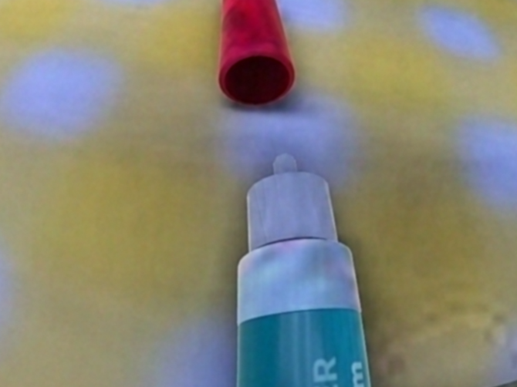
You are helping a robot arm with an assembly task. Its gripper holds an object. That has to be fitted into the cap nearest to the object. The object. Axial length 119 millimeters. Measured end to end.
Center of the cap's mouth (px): (257, 80)
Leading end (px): (283, 155)
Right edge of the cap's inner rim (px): (289, 76)
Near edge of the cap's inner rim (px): (253, 56)
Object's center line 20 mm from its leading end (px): (296, 271)
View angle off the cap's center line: 44 degrees
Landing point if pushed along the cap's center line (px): (270, 63)
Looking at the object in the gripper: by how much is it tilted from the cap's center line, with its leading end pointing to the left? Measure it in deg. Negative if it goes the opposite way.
-1
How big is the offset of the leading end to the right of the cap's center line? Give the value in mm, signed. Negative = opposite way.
3.2
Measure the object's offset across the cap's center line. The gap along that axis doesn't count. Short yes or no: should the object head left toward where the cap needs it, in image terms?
Yes
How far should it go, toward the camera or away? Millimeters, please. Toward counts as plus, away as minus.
-4.3 mm
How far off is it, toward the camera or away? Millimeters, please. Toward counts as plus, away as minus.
+4.3 mm
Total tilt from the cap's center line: 1 degree
